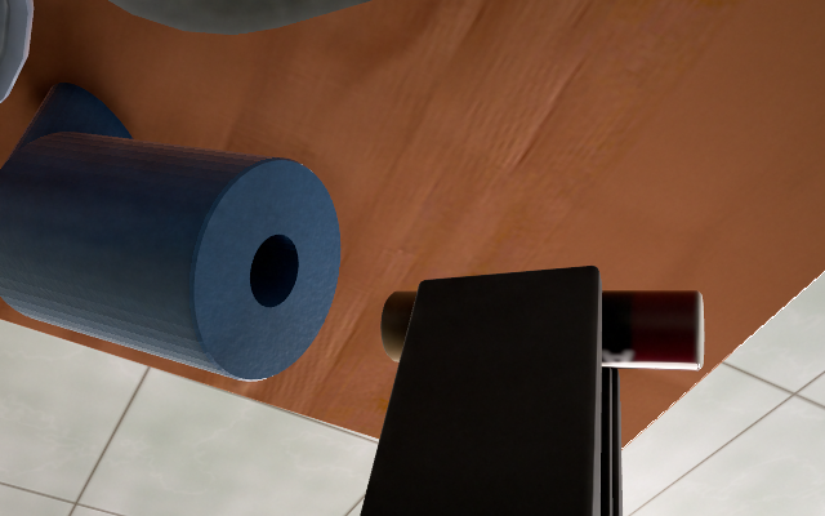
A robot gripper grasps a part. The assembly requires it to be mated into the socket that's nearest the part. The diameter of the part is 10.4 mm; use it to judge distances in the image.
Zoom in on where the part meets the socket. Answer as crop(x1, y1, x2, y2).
crop(190, 190, 450, 450)
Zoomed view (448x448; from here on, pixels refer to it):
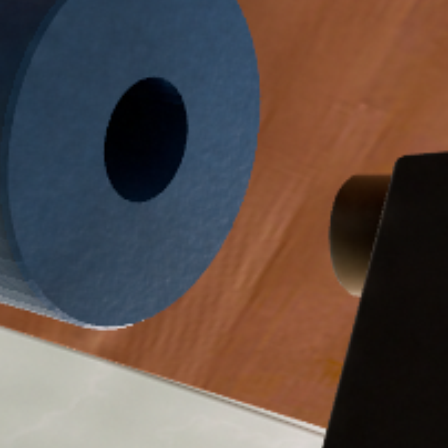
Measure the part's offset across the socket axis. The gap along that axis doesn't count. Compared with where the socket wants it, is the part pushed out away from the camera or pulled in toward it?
Pushed out
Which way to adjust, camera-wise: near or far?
Near.
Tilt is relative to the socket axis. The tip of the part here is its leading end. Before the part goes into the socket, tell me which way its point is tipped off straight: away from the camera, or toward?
Toward
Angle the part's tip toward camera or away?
away
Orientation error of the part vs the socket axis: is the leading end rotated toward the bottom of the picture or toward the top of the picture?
Down
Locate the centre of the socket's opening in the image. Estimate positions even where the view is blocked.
(147, 139)
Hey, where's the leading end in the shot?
(337, 234)
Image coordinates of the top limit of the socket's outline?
(161, 77)
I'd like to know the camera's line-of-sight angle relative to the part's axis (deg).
66.3°
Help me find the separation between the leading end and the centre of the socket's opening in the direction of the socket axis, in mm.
18.2 mm
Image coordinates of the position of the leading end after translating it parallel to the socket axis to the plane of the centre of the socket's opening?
(172, 196)
